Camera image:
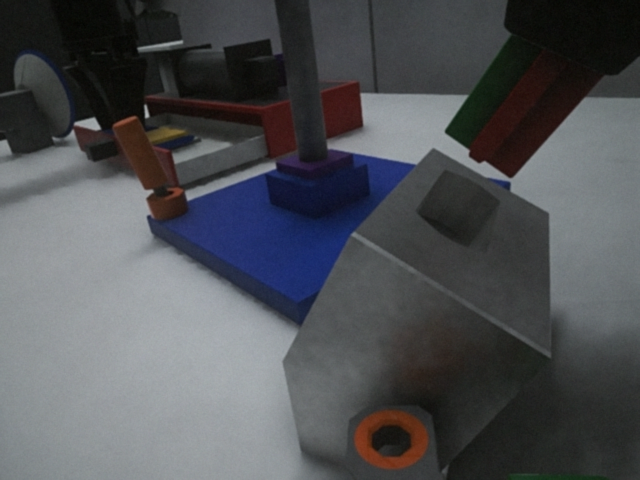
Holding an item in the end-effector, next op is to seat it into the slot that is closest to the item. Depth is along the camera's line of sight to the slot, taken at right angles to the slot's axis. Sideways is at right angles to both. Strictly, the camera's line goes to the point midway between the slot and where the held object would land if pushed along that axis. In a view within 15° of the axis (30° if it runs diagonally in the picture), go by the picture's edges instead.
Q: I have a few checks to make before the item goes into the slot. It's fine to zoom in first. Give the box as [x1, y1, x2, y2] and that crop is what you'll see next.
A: [330, 50, 620, 340]
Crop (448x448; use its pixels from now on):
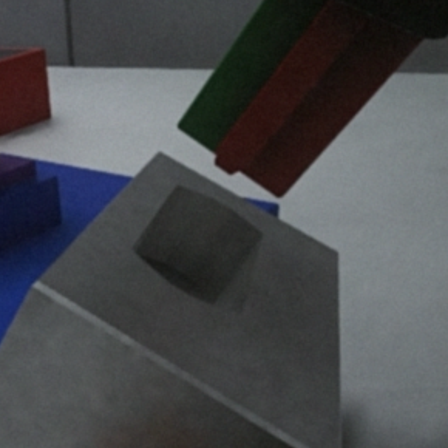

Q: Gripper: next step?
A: Swing the item's tail end 5° to the left and 13° further from the camera, pivoting on its leading end. Move the item 3.7 mm to the right and 1.5 mm nearer to the camera. Then push it straight in.

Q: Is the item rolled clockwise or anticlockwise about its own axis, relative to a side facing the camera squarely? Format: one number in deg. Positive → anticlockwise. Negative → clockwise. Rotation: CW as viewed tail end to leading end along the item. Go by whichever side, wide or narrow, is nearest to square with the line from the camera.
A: 1

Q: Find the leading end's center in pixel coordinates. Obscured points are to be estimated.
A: (260, 116)

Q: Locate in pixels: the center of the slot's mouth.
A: (205, 240)

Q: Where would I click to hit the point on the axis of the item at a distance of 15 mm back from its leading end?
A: (319, 41)

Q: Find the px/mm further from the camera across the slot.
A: 1.9

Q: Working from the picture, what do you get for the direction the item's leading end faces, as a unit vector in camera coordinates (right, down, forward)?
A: [-0.36, 0.62, 0.70]

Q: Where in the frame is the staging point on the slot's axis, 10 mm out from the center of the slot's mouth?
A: (235, 194)

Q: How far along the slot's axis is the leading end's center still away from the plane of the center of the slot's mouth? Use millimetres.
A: 23.1 mm

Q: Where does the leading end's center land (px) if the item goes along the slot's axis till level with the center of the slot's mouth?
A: (188, 227)

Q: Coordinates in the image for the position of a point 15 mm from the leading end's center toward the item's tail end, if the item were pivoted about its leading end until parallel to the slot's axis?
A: (314, 33)
